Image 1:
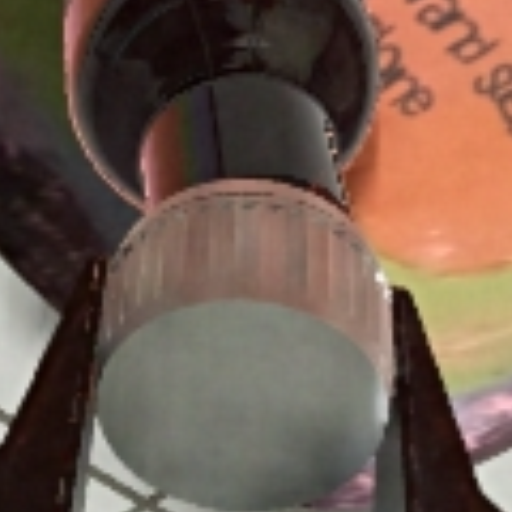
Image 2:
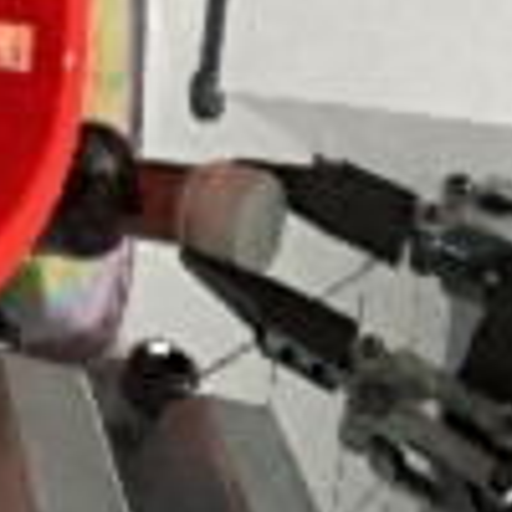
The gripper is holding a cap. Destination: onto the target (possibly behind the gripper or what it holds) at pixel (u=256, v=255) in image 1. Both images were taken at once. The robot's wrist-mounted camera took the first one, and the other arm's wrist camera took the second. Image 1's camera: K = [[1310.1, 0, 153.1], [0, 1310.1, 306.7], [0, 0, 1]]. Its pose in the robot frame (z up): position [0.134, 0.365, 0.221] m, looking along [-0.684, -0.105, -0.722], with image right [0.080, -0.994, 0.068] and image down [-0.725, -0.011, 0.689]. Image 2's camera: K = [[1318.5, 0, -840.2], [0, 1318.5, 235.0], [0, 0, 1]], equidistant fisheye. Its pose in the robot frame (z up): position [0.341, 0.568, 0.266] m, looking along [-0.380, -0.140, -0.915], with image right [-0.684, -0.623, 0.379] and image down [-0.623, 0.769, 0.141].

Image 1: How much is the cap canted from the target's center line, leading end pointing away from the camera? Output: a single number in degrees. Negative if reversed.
+6.3
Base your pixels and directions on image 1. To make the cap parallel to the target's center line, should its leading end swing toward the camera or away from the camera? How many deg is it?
Toward, 6.3°
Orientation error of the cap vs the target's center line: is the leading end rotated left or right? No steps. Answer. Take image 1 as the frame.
Right
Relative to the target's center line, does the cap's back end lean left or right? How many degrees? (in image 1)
Left, 7.6°
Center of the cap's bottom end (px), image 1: x=246, y=290
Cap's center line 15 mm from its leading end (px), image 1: x=242, y=375
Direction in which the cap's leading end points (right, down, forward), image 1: [0.08, -0.63, 0.78]
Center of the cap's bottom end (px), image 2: x=203, y=214
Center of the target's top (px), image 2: x=188, y=205
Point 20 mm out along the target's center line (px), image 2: x=247, y=215
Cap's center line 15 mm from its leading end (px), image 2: x=244, y=225
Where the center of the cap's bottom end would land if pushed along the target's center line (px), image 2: x=186, y=211
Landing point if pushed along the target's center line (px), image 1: x=240, y=257
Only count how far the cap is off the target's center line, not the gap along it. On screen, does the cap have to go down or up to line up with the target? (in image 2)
Up
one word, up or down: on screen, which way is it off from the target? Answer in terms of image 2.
down
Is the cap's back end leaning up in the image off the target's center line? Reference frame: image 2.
No
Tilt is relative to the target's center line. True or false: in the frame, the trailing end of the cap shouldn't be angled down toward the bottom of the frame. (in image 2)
True
